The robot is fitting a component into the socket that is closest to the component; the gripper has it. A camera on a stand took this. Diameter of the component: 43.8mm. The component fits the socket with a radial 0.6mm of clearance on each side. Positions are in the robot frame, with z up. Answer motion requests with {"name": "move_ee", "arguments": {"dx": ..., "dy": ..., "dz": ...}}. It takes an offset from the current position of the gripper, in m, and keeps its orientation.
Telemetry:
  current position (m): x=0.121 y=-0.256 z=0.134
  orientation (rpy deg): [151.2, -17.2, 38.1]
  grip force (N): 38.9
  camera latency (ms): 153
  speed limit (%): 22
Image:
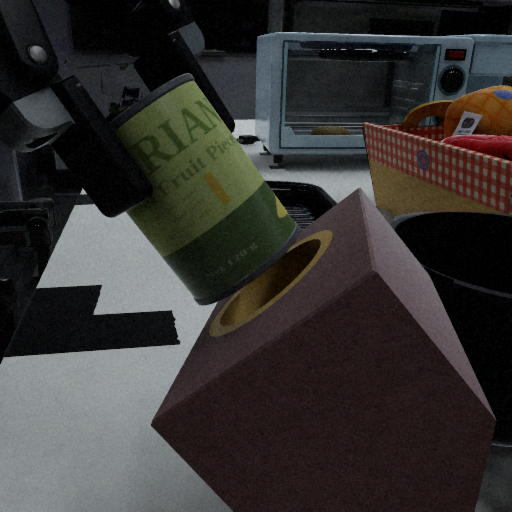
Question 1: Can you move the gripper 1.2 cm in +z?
{"name": "move_ee", "arguments": {"dx": 0.000, "dy": 0.000, "dz": 0.012}}
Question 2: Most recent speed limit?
22%
